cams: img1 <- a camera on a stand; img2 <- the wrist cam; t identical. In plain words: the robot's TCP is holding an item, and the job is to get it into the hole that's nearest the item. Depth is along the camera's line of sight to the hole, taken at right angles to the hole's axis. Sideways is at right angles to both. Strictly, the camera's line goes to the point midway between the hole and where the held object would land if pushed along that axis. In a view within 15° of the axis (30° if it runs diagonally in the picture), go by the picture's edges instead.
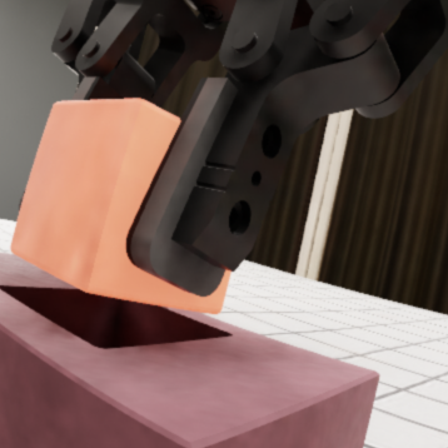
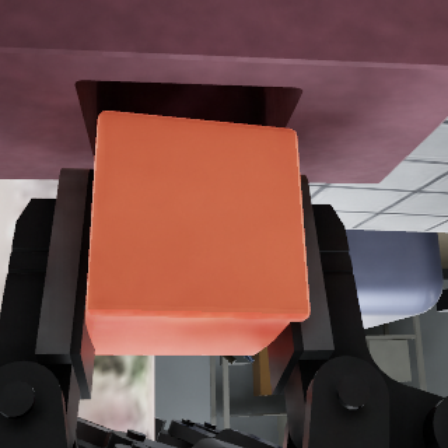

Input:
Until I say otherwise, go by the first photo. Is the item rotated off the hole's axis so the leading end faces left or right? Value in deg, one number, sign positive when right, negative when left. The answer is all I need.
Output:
-4
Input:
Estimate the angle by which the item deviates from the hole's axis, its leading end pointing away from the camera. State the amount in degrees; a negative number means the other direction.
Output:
-5
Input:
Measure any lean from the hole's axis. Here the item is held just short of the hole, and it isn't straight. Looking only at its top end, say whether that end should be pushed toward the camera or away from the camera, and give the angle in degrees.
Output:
Toward the camera, 5°
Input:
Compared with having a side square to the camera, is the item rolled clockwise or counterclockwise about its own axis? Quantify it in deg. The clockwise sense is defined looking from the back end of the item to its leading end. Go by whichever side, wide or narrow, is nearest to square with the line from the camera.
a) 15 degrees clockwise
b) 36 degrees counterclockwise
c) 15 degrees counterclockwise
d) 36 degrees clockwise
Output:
b
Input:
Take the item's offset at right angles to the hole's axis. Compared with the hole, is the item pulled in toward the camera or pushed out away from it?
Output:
Pulled in
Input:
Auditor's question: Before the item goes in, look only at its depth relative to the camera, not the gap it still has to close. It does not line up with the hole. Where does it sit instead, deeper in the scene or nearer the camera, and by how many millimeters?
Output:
Nearer the camera, 1.2 mm
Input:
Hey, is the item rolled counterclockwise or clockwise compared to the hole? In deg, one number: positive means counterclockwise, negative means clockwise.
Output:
-7
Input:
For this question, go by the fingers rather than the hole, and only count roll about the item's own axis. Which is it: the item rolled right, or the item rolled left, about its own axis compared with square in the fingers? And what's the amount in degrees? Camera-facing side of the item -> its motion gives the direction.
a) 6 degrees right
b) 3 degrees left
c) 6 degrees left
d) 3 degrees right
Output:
c
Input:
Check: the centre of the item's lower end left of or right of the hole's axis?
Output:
Left
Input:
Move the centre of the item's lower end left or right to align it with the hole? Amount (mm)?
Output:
Right, 1.5 mm
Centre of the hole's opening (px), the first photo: (113, 313)
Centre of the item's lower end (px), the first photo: (110, 285)
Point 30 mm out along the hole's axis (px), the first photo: (138, 176)
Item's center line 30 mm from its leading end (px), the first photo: (148, 150)
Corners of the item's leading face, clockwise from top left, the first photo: (6, 251), (128, 280), (223, 316), (83, 293)
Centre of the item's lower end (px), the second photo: (186, 162)
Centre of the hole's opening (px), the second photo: (186, 130)
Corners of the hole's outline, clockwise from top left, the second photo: (73, 79), (304, 87), (267, 166), (95, 163)
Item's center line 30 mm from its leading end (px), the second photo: (186, 311)
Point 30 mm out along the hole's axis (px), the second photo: (188, 279)
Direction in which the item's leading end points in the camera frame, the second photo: [-0.04, -0.92, 0.38]
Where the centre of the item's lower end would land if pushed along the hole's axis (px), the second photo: (185, 133)
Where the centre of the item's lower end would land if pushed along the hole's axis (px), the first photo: (106, 313)
